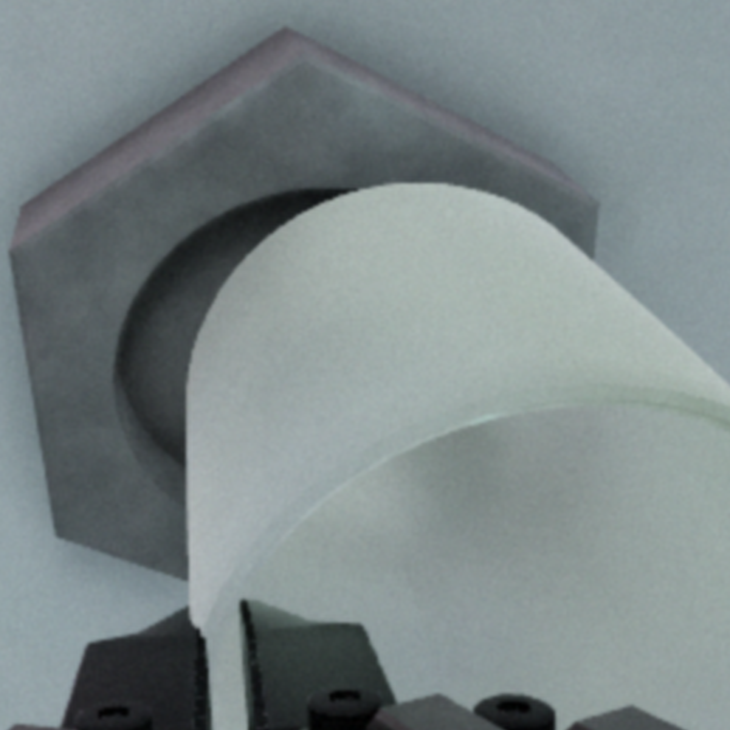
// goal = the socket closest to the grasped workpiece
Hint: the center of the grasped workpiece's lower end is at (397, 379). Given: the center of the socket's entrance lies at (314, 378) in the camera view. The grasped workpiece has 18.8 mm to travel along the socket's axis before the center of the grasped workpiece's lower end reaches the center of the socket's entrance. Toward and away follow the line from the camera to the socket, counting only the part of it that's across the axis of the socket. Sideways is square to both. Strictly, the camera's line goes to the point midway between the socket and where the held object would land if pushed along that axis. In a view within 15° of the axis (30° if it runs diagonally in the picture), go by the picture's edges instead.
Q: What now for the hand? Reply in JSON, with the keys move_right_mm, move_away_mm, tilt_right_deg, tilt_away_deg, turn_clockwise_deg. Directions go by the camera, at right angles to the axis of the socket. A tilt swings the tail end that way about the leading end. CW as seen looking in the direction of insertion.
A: {"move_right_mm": -14.6, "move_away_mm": 4.6, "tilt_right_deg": 0, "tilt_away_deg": 0, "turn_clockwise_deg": 0}
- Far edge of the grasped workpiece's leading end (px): (453, 533)
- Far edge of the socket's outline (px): (374, 527)
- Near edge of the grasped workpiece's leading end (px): (331, 196)
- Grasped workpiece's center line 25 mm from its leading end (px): (430, 453)
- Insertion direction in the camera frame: [-0.10, -0.44, 0.89]
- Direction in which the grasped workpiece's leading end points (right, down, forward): [-0.10, -0.44, 0.89]
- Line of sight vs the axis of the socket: 30°
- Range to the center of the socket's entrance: 21.5 cm
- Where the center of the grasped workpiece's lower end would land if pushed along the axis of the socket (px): (377, 333)
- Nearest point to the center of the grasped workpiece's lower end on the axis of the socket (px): (330, 427)
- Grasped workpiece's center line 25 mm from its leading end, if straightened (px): (431, 453)
